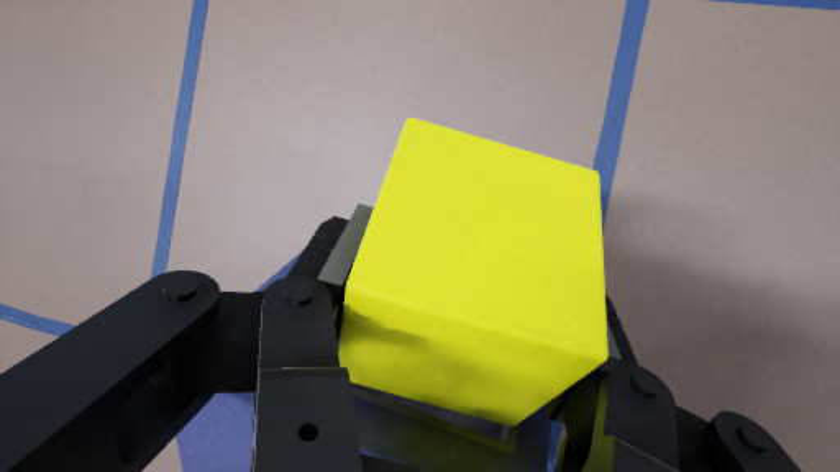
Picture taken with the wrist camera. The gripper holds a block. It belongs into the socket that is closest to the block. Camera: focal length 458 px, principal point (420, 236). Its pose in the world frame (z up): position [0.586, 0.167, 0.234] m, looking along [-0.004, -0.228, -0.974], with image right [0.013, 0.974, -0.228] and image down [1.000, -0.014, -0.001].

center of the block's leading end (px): (441, 320)
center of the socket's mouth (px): (435, 341)
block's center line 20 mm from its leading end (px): (459, 286)
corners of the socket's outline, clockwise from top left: (389, 273), (531, 315), (506, 443), (314, 373)
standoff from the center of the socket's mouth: 13.2 mm
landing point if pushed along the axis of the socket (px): (435, 353)
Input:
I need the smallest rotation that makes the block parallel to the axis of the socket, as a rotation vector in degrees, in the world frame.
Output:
[-1, -22, 11]
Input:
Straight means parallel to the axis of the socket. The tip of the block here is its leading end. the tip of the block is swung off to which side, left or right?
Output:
left
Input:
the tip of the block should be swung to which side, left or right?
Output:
right
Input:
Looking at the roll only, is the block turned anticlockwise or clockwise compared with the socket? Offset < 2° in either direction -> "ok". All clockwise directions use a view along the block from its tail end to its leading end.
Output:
anticlockwise
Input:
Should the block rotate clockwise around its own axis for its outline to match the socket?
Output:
yes
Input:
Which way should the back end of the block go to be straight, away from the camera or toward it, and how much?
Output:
Away from the camera, 23.3 degrees.
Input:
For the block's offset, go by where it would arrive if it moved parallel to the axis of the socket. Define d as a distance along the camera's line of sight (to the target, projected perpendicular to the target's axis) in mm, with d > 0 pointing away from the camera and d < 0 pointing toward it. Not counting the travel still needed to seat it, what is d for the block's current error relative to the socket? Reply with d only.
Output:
-5.5
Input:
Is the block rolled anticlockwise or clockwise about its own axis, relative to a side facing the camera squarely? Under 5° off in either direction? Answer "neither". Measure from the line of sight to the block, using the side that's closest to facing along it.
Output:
anticlockwise
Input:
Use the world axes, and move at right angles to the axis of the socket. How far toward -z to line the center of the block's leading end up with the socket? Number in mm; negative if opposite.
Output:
4.7
